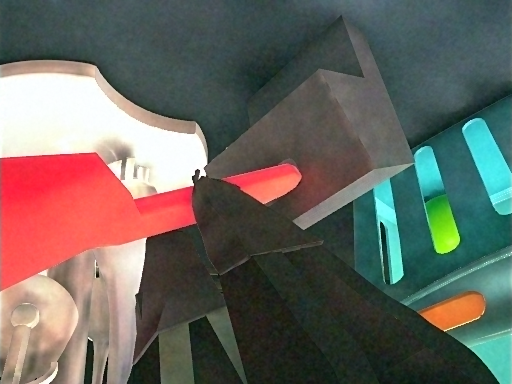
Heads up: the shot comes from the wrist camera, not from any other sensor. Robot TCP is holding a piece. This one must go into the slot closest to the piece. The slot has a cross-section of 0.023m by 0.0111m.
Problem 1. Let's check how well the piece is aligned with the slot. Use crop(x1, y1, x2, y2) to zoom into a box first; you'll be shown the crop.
crop(140, 40, 400, 300)
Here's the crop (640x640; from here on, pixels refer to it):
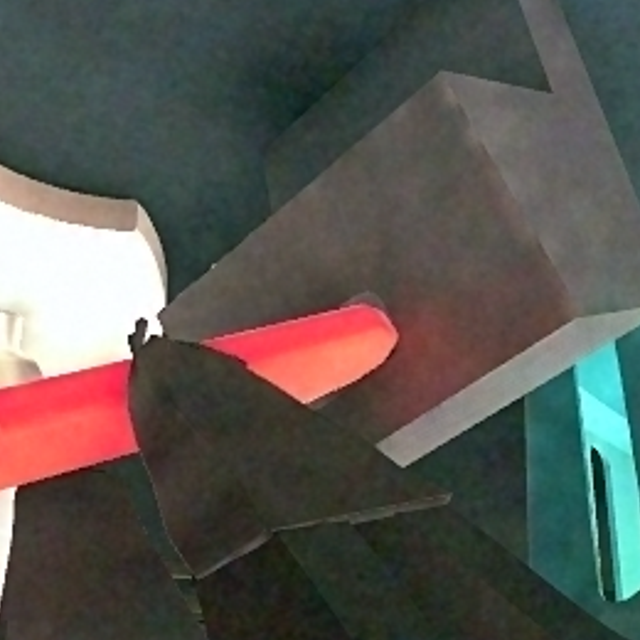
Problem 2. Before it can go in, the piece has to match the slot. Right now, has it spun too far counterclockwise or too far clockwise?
counterclockwise
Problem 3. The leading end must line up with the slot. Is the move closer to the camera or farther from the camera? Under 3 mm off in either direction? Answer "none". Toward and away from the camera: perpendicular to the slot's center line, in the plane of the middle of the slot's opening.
farther
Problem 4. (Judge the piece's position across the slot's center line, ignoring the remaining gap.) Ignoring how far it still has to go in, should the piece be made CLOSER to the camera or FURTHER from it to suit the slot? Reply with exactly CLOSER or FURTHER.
FURTHER
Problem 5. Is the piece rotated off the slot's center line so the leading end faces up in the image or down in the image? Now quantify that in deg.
1 deg up
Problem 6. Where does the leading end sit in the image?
(368, 347)
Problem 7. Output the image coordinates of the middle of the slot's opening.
(333, 354)
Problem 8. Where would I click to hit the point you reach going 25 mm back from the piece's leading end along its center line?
(257, 370)
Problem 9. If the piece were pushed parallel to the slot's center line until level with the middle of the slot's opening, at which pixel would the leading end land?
(376, 346)
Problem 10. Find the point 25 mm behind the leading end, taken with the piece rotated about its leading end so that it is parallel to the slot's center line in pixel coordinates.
(255, 365)
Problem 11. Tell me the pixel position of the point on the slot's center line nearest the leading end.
(324, 356)
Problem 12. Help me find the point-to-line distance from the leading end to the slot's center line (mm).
7.7
